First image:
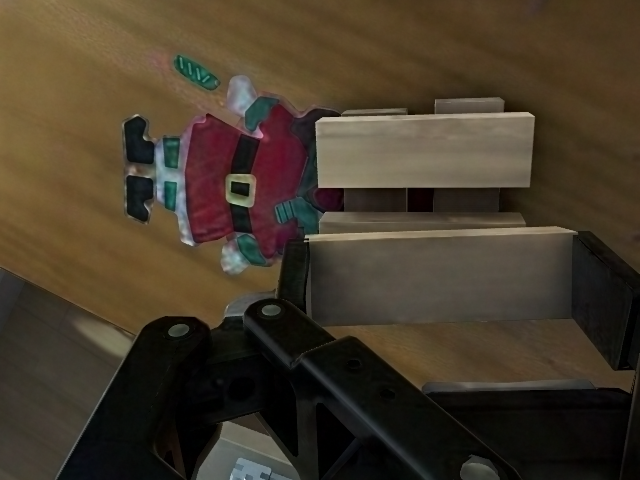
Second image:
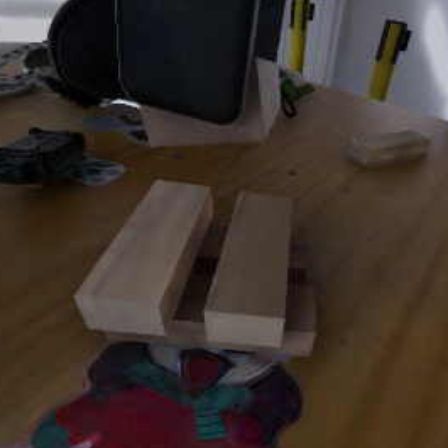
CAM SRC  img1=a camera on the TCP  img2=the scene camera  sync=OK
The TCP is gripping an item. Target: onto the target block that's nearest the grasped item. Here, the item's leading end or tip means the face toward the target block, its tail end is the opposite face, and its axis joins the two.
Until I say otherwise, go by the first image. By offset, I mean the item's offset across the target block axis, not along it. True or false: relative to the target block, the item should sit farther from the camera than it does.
True
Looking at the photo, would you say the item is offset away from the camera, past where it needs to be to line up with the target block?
No
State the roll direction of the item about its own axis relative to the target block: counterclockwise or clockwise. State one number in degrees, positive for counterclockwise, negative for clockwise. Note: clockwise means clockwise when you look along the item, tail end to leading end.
0
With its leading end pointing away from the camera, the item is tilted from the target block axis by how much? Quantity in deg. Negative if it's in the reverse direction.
+11
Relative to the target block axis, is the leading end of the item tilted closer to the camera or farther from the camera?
Farther
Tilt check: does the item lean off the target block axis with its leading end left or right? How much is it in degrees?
10 deg left
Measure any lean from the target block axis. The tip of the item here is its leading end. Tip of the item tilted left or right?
Left
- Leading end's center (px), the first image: (431, 270)
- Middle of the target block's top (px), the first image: (418, 253)
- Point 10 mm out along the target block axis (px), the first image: (418, 263)
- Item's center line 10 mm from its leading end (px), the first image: (437, 277)
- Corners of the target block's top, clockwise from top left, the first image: (317, 220), (527, 222), (522, 287), (320, 282)
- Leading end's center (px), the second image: (235, 122)
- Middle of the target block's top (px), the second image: (257, 241)
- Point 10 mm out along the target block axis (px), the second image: (259, 219)
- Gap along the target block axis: 40.1 mm
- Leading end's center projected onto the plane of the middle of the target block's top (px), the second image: (235, 232)
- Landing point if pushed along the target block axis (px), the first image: (430, 230)
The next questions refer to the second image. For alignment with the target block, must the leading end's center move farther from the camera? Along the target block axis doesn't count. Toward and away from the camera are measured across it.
No
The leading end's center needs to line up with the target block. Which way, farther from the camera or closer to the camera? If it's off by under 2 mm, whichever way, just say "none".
Closer
